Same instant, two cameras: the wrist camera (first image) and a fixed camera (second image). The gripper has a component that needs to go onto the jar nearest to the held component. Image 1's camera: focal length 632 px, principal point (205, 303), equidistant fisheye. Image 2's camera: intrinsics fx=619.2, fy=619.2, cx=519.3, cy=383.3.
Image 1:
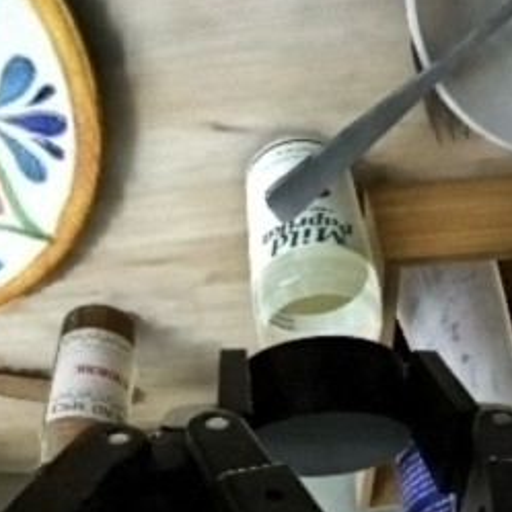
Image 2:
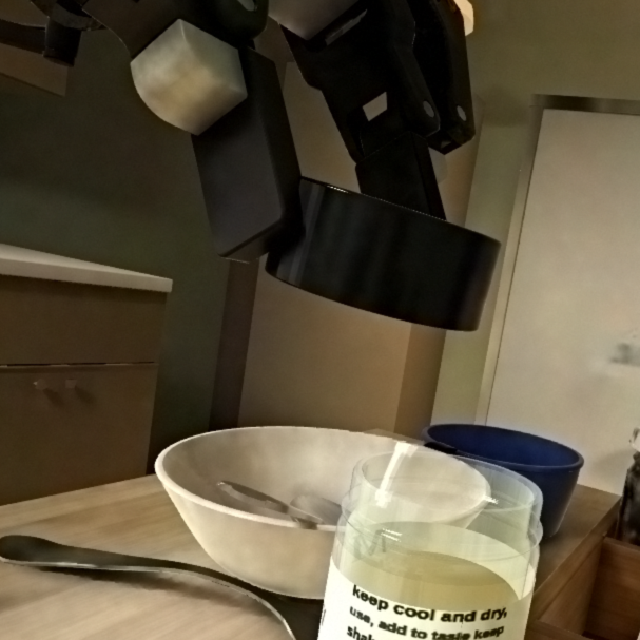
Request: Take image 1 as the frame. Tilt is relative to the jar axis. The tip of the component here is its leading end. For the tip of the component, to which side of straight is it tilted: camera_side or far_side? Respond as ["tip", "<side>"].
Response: ["tip", "camera_side"]
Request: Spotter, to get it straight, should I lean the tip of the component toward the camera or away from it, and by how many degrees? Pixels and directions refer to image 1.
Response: Away from the camera, 7°
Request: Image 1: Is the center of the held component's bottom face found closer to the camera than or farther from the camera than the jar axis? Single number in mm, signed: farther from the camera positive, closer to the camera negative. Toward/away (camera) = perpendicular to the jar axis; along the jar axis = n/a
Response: -24.9
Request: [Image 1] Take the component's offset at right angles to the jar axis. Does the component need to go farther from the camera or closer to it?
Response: Farther from the camera, by 24.9 mm.
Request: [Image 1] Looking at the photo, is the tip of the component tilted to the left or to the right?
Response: To the right.
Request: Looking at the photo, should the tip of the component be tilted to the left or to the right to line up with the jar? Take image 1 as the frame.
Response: To the left.
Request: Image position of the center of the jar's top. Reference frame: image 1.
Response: (321, 333)
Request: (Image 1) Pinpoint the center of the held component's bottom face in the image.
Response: (319, 380)
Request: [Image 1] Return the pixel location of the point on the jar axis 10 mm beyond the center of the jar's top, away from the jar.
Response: (323, 356)
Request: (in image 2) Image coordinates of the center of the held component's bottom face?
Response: (376, 299)
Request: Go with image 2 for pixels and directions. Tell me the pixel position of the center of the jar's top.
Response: (450, 477)
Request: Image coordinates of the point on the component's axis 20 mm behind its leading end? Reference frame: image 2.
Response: (398, 213)
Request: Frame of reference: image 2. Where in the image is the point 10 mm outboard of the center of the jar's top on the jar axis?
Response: (458, 435)
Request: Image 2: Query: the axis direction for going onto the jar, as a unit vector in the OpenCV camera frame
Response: [-0.18, 0.98, 0.11]
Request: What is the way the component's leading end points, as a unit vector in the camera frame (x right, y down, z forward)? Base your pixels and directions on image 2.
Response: [-0.30, 0.94, 0.18]
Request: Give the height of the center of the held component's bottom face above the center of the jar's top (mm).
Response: 37.0 mm
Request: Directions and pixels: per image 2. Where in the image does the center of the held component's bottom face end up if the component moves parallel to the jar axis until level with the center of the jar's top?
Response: (351, 453)
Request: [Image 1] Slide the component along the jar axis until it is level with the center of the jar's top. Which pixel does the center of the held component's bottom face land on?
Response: (308, 286)
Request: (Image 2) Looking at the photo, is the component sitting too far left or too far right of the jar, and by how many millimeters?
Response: Too far left, 23.4 mm
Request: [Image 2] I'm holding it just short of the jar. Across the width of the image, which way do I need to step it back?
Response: To the right.
